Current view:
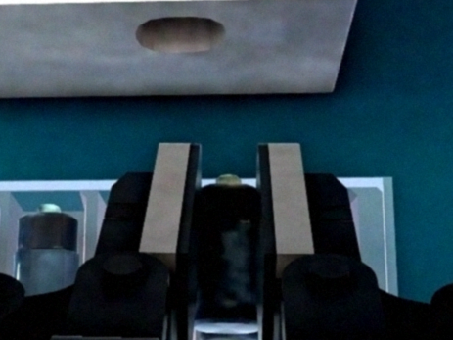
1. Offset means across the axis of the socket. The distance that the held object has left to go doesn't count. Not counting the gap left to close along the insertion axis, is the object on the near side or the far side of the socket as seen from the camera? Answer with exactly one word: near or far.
far
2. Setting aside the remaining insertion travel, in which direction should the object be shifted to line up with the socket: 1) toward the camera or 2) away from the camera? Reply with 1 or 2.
1
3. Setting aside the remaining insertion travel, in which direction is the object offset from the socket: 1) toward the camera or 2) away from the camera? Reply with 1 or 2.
2
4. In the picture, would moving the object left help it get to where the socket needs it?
Yes
